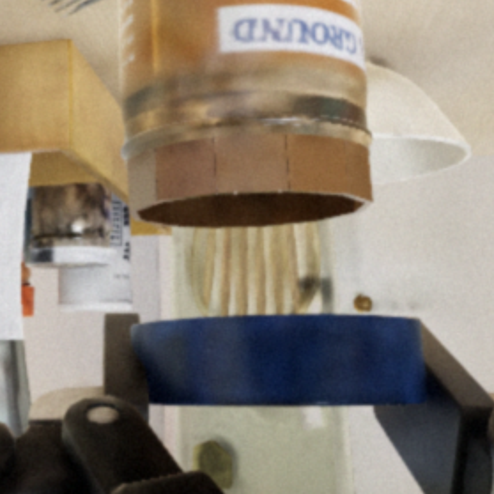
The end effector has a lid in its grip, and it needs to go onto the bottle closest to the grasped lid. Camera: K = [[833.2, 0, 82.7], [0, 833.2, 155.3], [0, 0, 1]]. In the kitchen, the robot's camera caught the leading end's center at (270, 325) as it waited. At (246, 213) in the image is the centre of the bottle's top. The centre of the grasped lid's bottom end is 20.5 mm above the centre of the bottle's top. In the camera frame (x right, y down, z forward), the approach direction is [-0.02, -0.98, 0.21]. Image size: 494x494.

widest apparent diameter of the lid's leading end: 290 px
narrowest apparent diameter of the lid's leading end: 18 px
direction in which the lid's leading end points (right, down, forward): [-0.01, -0.96, 0.26]
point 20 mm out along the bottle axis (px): (253, 322)
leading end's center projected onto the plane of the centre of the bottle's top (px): (263, 212)
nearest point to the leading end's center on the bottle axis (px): (253, 325)

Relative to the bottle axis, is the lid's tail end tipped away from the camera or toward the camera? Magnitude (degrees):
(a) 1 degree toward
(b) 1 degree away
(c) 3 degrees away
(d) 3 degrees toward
d

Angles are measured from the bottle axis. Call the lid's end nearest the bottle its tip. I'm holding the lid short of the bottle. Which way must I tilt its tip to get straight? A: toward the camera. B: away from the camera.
A

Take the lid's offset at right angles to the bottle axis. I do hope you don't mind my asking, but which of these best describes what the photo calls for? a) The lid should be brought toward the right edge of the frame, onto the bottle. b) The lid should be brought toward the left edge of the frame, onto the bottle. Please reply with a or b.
b

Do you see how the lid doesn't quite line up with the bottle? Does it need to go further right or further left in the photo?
It needs to go further left.

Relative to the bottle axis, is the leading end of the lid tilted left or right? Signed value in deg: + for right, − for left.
0

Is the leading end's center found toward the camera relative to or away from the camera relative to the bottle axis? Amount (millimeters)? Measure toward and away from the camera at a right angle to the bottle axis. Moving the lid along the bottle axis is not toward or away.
Can't tell exactly from this view: somewhere between 3.0 mm toward and 8.0 mm away. A closer look or another angle would help.
